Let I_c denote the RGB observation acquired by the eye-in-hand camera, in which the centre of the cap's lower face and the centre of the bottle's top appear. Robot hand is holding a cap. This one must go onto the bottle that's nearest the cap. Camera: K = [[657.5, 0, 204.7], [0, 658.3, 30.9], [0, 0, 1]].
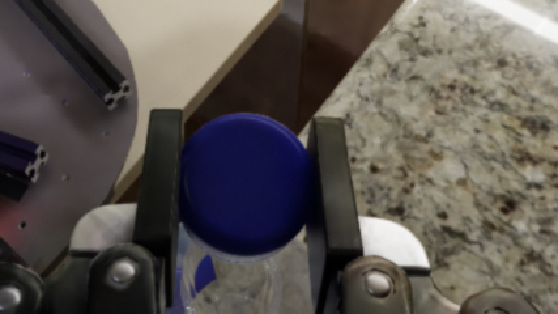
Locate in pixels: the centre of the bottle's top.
(228, 266)
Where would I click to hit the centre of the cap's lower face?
(240, 198)
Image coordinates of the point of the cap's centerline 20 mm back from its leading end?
(245, 180)
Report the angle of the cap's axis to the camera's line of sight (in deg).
11°
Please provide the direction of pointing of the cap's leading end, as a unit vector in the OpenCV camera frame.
[0.00, 0.42, 0.91]
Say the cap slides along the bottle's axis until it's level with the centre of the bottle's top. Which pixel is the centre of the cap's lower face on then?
(244, 239)
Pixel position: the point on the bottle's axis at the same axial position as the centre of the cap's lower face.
(220, 229)
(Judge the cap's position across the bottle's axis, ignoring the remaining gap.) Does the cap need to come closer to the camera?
Yes.
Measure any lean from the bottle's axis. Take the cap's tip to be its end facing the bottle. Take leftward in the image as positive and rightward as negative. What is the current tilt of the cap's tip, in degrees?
4°
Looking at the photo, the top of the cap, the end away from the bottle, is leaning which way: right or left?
right
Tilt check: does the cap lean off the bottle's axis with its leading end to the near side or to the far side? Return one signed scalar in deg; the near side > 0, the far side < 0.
-10
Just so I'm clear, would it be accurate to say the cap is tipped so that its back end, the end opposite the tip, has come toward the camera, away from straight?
Yes
